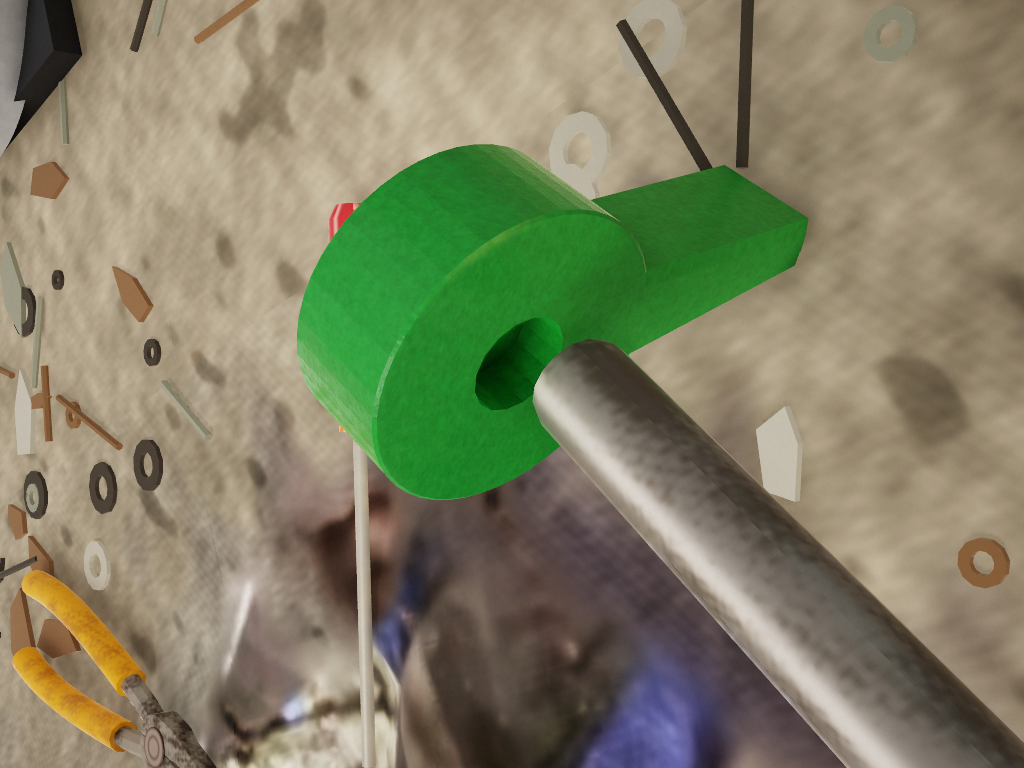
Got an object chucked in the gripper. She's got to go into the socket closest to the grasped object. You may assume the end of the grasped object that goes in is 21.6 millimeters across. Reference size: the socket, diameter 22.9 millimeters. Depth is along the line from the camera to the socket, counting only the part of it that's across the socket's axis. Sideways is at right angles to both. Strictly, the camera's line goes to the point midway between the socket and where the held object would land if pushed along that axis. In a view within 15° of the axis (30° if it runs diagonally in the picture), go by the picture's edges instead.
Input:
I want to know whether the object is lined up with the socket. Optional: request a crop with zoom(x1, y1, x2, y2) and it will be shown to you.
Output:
zoom(350, 200, 840, 690)
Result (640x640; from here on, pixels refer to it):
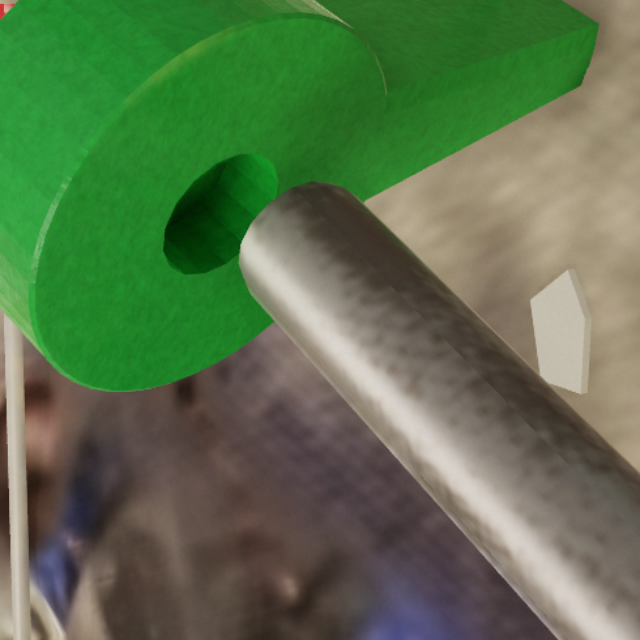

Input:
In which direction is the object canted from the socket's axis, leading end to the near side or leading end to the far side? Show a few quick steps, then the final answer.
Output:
If it were straight, the object would be seen about 58° from end-on
It's seen about 54° from end-on
Its tail end leans 58 - 54 = 4° to the near side, so its leading end points to the far side
Answer: Far side

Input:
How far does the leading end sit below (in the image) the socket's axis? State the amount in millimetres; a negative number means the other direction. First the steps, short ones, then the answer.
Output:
Leading end at (293, 234), socket at (221, 215)
Gap along the axis ≈ 13.6 mm
Pushed straight in, it lands at (238, 186)
Its miss has a component of 32.2 px toward the top of the picture
Scale that way ≈ 6.3 px/mm
Offset = 32.2 / 6.3 = 5.1 mm
Answer: -5.1

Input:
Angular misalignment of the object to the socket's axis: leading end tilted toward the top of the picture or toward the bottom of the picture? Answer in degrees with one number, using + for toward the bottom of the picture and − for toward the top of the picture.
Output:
-4

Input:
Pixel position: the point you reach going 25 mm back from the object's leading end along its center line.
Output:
(390, 336)

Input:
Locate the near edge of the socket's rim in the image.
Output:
(188, 186)

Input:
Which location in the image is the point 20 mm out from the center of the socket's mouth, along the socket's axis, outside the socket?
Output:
(302, 287)

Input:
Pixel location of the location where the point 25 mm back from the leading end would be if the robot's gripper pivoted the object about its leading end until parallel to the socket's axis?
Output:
(403, 330)

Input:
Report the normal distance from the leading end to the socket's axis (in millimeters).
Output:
5.4 mm
